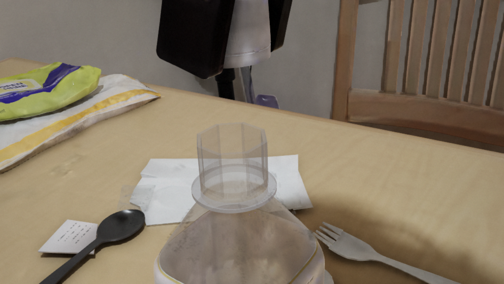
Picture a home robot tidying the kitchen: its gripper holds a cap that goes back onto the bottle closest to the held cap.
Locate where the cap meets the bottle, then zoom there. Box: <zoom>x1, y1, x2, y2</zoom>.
<zoom>120, 0, 300, 180</zoom>
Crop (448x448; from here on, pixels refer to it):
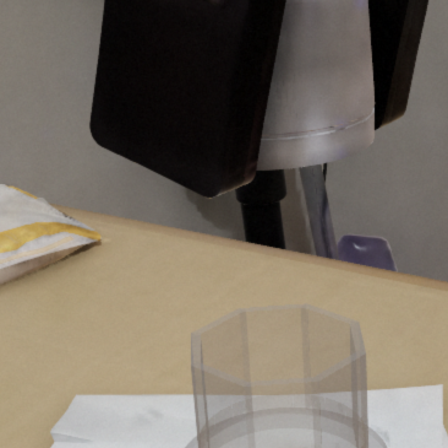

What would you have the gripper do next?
Tilt the cap's tail end 5° toward the viewer, pivoting on its lower end. Shift the cap 0.0029 m toward the viewer. Then push it straight on.
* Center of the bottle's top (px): [276, 342]
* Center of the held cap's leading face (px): [258, 138]
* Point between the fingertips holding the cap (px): [256, 136]
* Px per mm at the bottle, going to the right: 6.9
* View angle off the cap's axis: 76°
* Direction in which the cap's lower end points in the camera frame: [0.02, 0.92, 0.39]
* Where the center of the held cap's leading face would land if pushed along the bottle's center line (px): [270, 334]
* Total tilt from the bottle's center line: 5°
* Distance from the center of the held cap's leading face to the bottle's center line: 0.0030 m
